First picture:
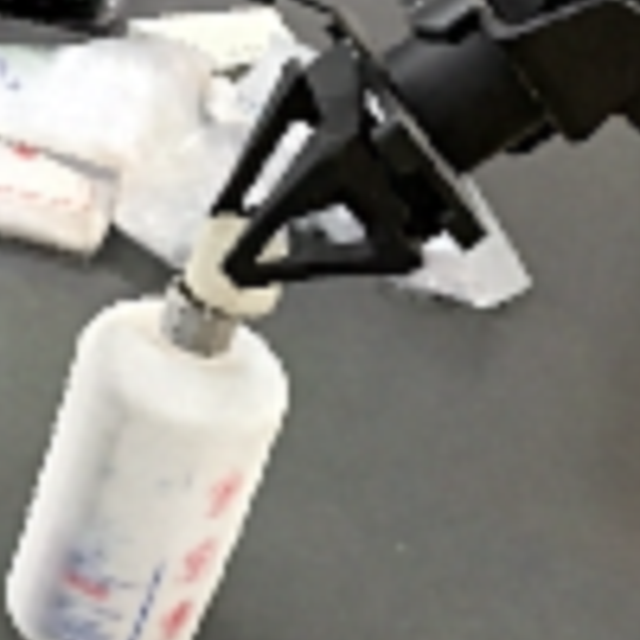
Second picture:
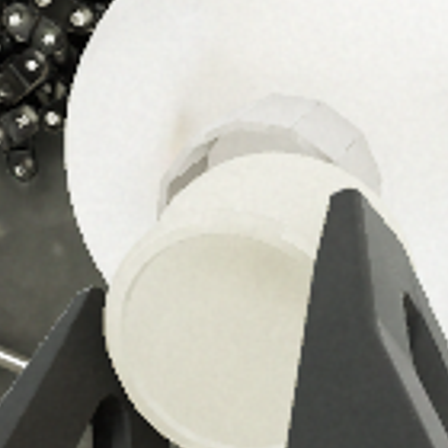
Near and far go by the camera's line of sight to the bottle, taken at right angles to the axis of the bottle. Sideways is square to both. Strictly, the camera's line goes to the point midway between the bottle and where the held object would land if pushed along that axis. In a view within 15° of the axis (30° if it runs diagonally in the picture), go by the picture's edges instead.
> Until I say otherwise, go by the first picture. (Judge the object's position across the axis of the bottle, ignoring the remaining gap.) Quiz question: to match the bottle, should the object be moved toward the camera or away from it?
Toward it
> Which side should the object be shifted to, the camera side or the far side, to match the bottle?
The camera side, 4 mm.
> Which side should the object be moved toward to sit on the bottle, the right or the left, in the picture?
left
